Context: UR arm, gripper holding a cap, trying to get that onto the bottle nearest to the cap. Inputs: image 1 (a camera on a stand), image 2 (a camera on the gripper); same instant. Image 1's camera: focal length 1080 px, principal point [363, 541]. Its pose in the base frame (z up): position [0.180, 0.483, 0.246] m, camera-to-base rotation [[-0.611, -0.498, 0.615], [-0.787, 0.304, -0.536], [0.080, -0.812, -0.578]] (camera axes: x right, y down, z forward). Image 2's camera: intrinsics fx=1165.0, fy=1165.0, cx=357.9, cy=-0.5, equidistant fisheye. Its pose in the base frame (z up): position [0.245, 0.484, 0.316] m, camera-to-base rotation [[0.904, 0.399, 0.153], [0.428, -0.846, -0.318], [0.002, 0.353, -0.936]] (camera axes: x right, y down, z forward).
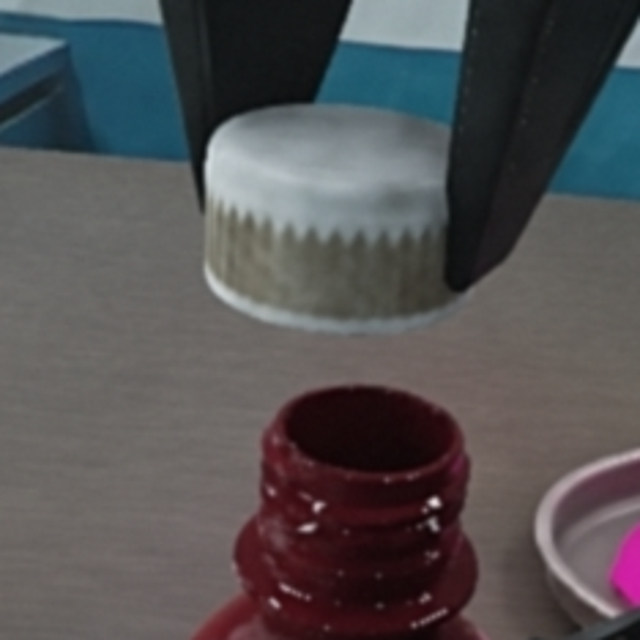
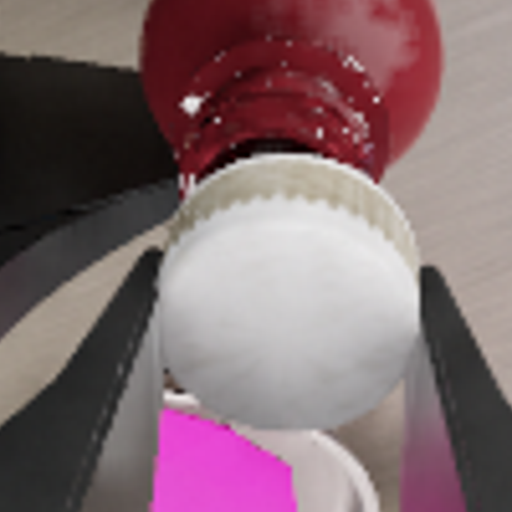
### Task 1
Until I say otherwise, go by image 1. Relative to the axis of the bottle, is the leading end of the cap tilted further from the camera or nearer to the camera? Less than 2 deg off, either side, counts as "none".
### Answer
none

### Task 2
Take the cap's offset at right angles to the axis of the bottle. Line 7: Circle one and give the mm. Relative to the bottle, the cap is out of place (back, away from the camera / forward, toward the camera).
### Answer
Forward, toward the camera, 2 mm

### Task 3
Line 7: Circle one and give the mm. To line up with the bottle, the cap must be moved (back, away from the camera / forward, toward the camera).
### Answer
Back, away from the camera, 2 mm
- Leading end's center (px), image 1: [339, 276]
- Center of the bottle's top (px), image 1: [369, 427]
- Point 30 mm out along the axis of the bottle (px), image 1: [392, 189]
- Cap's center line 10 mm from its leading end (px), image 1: [345, 189]
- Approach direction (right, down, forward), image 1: [-0.08, 0.81, 0.58]
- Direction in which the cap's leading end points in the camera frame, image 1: [-0.07, 0.80, 0.60]
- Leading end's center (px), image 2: [290, 264]
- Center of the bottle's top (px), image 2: [272, 206]
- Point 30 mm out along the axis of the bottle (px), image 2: [256, 339]
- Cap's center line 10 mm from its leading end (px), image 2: [286, 311]
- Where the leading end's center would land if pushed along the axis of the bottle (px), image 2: [298, 181]
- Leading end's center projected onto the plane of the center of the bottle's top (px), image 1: [328, 432]
